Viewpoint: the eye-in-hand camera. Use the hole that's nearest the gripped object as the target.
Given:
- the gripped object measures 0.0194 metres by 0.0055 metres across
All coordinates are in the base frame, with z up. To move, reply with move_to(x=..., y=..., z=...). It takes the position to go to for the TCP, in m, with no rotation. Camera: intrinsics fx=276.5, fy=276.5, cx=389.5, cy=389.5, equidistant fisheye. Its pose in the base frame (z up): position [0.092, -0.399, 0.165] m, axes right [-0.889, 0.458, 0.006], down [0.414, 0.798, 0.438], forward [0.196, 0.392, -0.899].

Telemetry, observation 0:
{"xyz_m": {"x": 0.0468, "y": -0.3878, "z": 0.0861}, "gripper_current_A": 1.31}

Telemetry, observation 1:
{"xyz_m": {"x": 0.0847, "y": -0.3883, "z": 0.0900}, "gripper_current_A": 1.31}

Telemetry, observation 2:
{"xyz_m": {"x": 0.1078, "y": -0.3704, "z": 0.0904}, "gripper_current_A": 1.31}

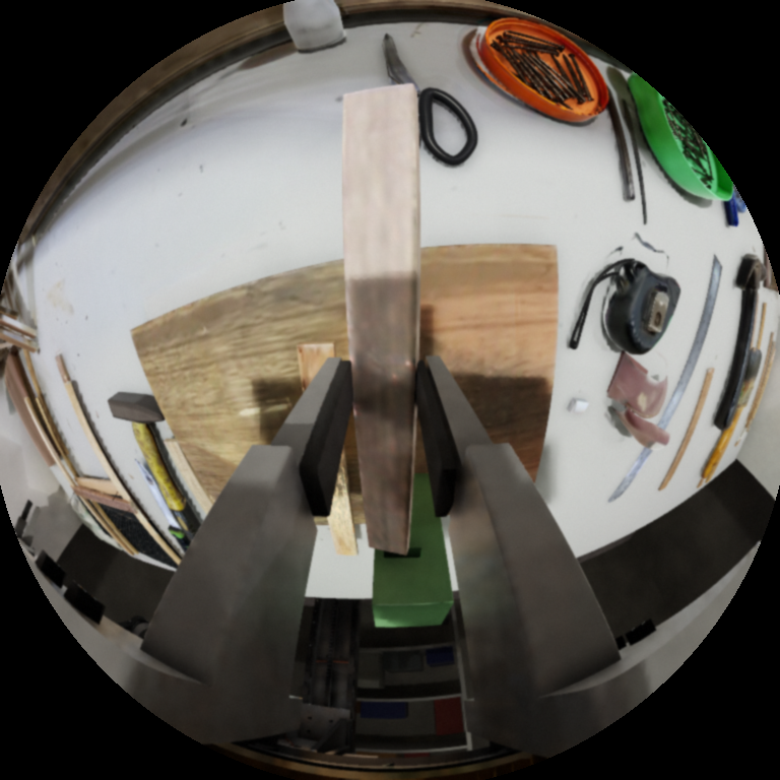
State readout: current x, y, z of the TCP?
{"x": 0.1078, "y": -0.3704, "z": 0.0904}
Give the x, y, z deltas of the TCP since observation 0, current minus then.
{"x": 0.0610, "y": 0.0174, "z": 0.0043}
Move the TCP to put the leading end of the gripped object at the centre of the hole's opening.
move_to(x=0.1058, y=-0.3581, z=0.0880)
